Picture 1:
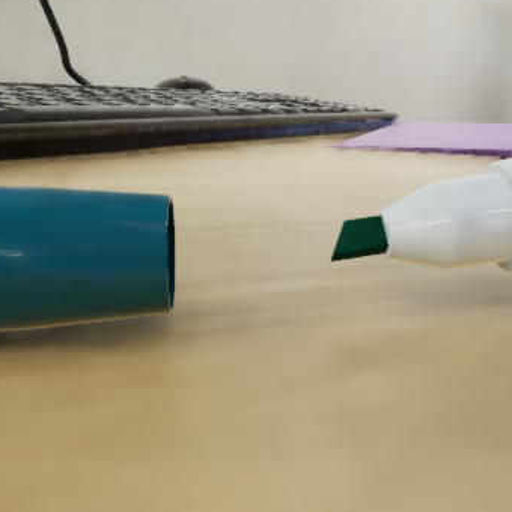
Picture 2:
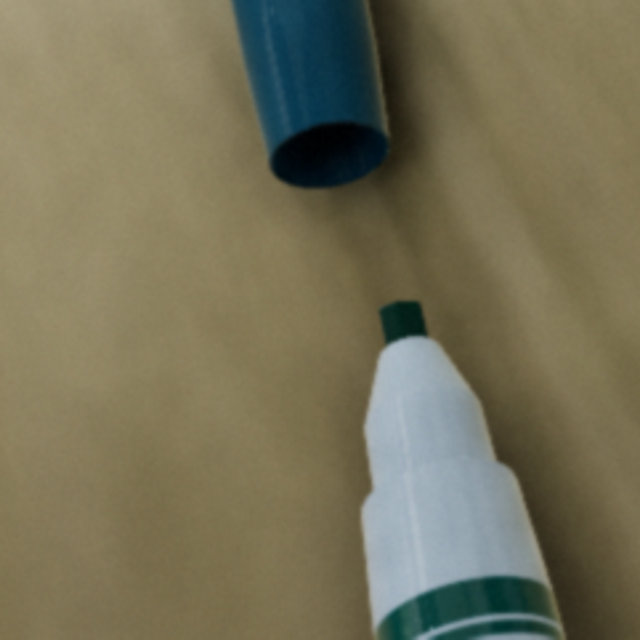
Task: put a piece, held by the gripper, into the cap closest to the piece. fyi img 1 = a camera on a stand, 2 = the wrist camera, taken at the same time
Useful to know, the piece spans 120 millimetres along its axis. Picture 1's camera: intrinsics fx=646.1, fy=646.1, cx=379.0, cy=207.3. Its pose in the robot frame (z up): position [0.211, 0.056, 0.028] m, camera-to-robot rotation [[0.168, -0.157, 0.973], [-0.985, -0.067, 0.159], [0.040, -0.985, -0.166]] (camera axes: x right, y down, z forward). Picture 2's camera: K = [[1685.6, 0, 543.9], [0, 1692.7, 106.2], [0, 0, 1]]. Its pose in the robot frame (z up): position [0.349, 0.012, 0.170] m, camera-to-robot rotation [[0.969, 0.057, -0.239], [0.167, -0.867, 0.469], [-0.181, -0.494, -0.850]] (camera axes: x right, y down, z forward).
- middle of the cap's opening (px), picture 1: (171, 253)
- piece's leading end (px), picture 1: (329, 249)
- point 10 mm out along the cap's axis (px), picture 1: (257, 251)
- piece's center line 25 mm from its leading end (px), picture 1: (504, 222)
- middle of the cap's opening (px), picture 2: (330, 156)
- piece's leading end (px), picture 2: (394, 300)
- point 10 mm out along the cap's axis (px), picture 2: (345, 231)
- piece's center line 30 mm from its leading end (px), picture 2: (447, 554)
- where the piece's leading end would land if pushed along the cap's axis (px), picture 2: (362, 150)
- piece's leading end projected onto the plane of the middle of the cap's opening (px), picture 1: (173, 253)
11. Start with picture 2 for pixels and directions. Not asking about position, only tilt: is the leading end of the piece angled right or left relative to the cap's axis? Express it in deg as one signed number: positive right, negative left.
0
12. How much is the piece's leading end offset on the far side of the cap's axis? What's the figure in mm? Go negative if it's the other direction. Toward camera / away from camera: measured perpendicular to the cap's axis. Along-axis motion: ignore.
0.2
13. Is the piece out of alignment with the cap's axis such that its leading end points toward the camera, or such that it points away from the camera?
away
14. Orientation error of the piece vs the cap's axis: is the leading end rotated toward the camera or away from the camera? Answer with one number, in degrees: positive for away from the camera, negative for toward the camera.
7
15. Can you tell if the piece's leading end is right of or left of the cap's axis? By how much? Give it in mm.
right, 3.7 mm
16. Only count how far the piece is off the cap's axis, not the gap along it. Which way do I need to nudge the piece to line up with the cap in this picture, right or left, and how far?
Left, 3.7 mm
